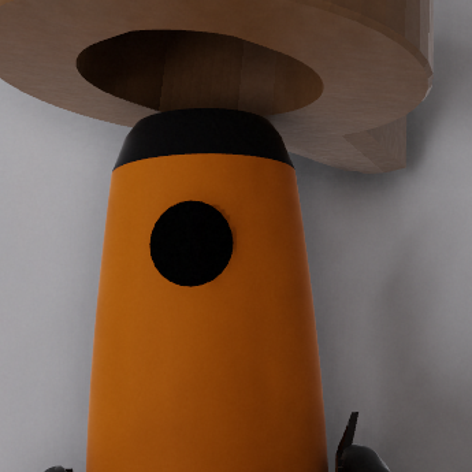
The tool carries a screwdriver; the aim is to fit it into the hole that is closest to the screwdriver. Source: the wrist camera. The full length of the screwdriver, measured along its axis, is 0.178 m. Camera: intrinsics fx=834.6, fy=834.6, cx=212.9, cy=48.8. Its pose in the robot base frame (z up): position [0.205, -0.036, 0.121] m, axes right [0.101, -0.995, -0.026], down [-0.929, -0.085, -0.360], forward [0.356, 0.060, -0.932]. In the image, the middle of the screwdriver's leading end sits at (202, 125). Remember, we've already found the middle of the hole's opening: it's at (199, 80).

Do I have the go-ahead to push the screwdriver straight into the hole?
No. Tilt the screwdriver's tail end 6.6° to the left, pivoting on its leading end. Shift the screwdriver 12.1 mm toward the viewer. Then guide it straight in.

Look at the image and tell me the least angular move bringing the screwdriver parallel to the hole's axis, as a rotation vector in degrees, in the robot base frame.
[0, 0, -7]

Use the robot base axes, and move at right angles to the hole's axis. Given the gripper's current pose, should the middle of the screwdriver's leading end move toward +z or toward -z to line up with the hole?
+z

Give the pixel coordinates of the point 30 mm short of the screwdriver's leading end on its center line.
(206, 385)

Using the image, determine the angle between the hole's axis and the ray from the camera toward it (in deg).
71.4°

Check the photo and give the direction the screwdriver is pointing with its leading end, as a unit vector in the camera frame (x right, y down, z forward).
[-0.02, -0.93, 0.36]

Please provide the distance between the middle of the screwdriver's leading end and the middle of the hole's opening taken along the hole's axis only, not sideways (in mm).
1.8 mm

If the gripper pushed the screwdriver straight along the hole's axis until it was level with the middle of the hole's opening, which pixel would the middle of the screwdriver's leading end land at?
(204, 112)
